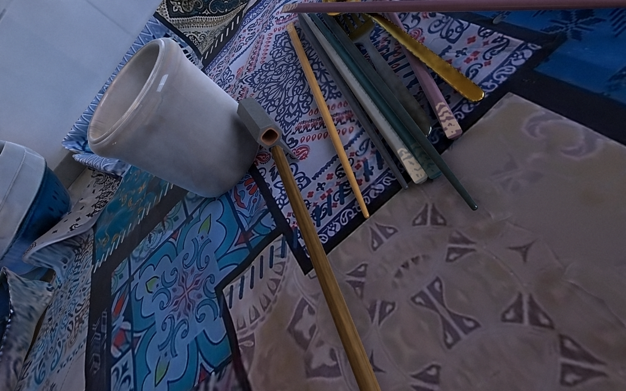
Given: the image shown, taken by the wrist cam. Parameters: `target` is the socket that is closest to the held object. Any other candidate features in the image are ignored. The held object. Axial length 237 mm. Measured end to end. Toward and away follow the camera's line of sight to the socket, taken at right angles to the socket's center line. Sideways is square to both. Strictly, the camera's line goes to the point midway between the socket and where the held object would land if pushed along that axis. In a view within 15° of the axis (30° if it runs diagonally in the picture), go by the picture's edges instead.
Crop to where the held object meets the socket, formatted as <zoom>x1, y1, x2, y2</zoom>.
<zoom>220, 90, 320, 190</zoom>
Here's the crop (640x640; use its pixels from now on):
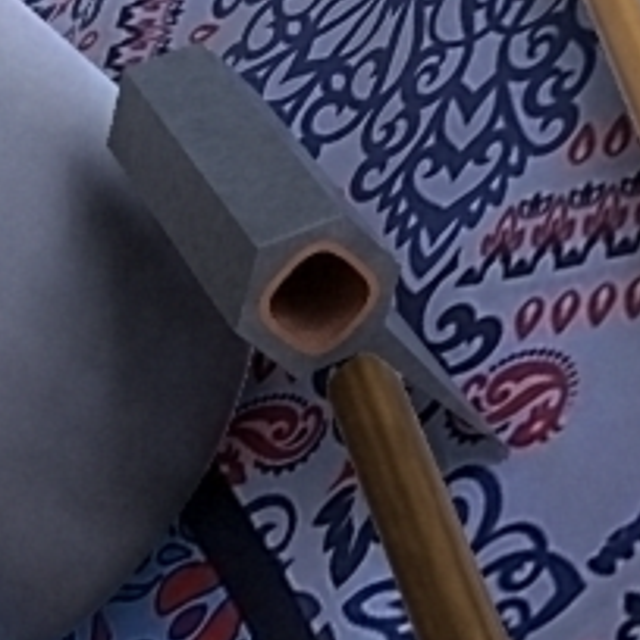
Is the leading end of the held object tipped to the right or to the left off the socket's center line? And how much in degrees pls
9° right
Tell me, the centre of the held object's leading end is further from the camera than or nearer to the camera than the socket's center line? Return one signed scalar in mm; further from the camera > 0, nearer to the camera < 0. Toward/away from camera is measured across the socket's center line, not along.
9.0
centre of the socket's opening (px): [319, 299]
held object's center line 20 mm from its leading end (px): [406, 496]
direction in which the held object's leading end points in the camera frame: [-0.30, -0.67, 0.68]
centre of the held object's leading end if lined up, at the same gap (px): [332, 314]
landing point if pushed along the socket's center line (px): [349, 365]
